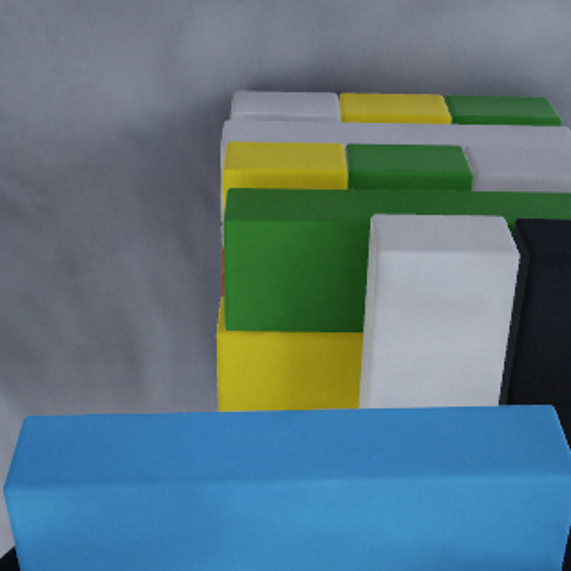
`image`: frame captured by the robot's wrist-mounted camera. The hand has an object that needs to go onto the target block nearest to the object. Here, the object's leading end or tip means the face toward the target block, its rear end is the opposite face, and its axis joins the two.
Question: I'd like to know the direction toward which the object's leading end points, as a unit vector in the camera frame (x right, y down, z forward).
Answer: [-0.02, -0.55, 0.84]
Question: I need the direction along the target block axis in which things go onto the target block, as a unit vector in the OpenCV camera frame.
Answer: [0.00, -0.49, 0.87]
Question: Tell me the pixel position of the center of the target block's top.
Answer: [288, 386]
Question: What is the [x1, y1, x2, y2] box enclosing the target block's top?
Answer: [213, 332, 364, 436]
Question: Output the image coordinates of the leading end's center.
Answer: [290, 469]
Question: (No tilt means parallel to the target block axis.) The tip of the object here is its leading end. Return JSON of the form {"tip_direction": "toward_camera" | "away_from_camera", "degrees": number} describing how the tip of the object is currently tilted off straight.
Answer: {"tip_direction": "toward_camera", "degrees": 4}
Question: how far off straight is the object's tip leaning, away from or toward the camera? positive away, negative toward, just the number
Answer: -4°
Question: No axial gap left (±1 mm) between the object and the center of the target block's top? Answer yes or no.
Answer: No
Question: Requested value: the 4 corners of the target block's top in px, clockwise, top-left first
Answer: [213, 332], [364, 333], [359, 436], [217, 435]
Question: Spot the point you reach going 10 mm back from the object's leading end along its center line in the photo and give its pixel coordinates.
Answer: [293, 546]
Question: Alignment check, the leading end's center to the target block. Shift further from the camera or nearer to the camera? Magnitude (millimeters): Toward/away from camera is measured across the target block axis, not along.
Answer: Further, 12.3 mm
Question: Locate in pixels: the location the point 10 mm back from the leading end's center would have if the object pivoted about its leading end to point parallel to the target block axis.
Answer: [290, 540]
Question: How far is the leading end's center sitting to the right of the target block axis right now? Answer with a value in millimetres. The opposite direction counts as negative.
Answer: +0.2
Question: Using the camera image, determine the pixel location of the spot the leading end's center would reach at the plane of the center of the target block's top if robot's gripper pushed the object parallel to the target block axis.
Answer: [289, 306]
